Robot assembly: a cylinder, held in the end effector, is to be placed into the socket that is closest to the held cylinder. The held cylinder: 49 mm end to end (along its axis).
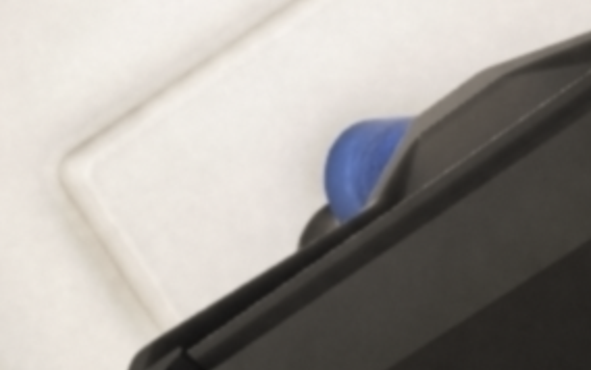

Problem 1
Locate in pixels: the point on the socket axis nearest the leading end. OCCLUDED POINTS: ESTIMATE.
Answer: (360, 259)
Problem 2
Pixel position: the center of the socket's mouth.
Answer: (354, 258)
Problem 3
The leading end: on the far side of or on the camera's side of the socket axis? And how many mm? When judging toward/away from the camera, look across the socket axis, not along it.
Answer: Far side, 1 mm
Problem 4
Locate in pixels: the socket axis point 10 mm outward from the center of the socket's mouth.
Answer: (387, 263)
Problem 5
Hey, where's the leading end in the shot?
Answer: (374, 179)
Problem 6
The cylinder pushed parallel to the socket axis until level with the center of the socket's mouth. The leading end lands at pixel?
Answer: (368, 179)
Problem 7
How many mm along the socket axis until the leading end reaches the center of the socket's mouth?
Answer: 2 mm
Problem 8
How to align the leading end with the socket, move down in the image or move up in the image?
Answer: Down
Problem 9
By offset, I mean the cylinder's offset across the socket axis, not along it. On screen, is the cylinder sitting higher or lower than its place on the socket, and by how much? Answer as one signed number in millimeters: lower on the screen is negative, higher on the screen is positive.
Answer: +11 mm
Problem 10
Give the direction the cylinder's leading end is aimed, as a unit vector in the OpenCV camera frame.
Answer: [-0.42, 0.01, 0.91]
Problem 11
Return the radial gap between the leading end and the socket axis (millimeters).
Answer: 11 mm
